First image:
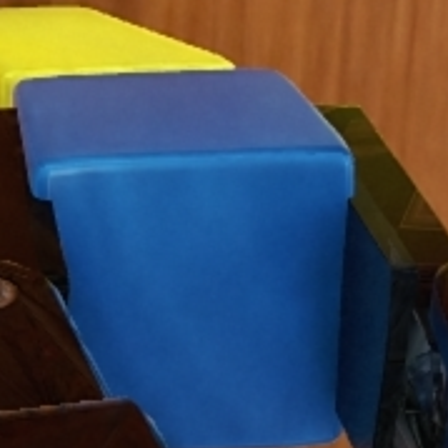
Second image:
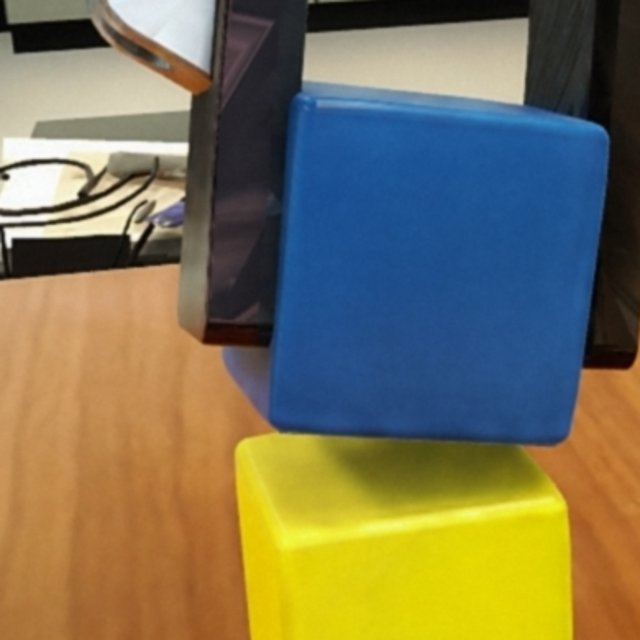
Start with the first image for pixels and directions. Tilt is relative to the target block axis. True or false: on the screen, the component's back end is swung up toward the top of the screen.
False
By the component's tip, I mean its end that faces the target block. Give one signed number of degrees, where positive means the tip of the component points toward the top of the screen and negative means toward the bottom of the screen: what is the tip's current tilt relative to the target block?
6
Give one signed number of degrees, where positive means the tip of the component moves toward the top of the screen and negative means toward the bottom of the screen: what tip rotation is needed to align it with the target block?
-6
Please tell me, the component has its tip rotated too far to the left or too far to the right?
Too far to the right.
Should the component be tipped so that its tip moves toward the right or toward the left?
Its tip should move toward the left.
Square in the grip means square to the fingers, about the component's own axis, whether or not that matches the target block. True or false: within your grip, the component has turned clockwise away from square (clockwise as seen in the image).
False
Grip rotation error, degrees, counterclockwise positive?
+2°
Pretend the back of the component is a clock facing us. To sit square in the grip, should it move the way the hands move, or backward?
It should move the way the hands move, 2°.
